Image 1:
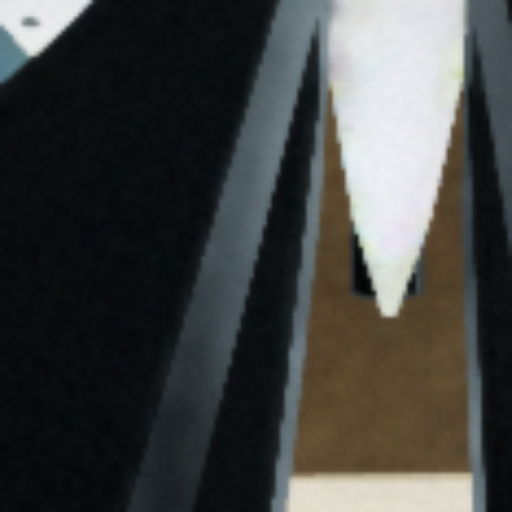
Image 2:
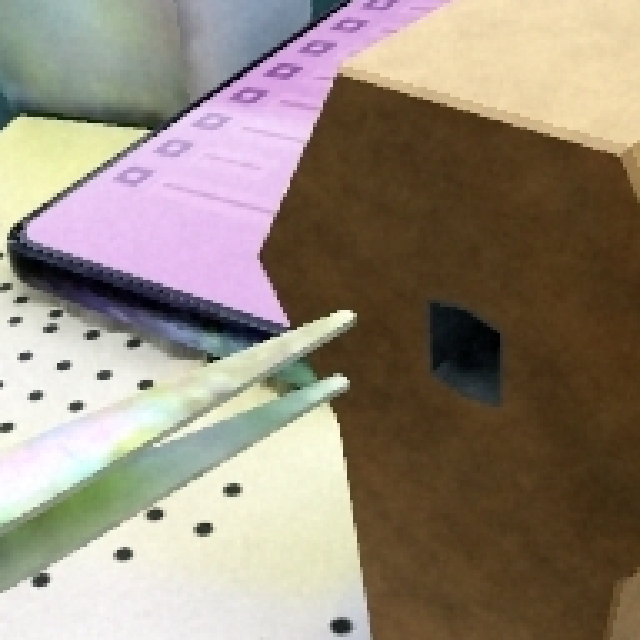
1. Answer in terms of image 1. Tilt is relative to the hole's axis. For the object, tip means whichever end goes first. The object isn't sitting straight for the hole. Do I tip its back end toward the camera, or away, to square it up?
Away

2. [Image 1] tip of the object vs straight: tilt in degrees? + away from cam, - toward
+9°

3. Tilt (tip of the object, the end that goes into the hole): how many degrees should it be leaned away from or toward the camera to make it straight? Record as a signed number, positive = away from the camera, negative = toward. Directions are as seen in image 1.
-9°

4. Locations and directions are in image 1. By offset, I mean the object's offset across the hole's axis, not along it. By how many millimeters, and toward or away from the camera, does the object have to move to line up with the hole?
7.6 mm away from the camera.
